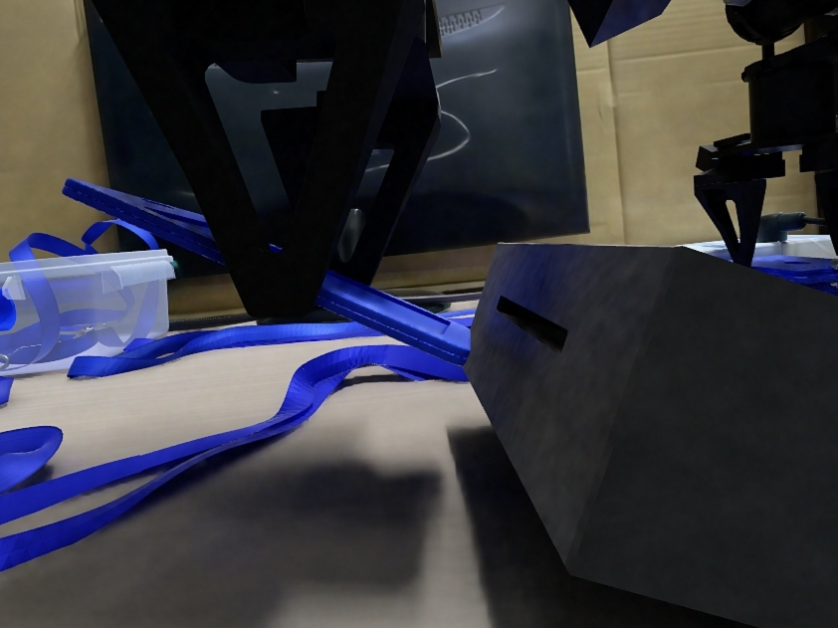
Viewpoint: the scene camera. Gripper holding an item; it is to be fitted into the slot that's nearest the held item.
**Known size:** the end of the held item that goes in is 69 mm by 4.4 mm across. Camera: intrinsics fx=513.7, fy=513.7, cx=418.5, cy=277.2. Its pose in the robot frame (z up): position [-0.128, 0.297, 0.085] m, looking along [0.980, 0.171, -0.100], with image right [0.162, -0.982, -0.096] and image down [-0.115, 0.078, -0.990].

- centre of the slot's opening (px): (523, 317)
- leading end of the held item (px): (468, 344)
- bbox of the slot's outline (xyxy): [495, 295, 568, 355]
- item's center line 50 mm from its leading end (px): (315, 278)
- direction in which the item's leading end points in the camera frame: [0.92, 0.39, -0.10]
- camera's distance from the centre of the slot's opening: 14.5 cm
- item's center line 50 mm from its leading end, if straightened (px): (302, 294)
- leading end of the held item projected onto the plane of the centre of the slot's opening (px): (503, 355)
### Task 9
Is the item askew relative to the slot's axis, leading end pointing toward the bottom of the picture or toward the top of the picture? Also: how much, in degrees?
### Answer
down, 6°
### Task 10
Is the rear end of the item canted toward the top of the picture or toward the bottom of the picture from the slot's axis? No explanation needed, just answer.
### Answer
up
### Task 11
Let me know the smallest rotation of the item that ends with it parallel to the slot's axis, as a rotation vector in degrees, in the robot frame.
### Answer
[-4, -5, 9]
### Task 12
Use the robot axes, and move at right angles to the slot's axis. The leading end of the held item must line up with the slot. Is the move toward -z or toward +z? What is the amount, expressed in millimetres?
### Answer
+z, 11.9 mm
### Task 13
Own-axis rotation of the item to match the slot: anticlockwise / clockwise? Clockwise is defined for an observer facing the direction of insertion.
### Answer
clockwise
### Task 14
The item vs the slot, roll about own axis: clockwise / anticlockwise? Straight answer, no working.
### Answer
anticlockwise
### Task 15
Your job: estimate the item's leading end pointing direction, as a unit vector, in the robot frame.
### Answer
[0.00, -0.89, -0.46]
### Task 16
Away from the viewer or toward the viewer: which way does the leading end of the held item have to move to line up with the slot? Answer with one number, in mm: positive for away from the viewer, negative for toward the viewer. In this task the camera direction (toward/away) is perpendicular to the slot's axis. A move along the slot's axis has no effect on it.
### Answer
-9.2
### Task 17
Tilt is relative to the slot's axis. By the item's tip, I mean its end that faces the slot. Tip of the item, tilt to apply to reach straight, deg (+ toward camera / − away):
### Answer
-9°
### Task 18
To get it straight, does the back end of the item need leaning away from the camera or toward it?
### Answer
Toward the camera
